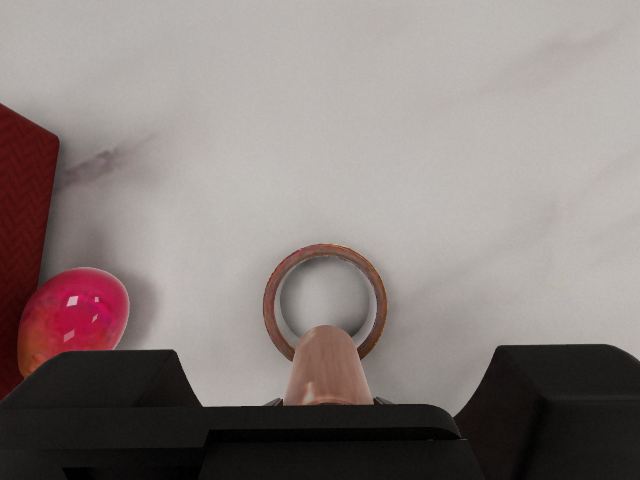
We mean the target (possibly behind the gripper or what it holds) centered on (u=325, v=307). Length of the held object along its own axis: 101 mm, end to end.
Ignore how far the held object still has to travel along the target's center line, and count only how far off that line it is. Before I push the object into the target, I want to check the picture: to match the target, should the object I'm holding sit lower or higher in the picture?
higher
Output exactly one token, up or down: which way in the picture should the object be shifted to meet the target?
up
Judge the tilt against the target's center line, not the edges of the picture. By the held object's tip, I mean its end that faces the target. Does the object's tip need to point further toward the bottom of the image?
Yes
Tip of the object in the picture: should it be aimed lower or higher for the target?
lower
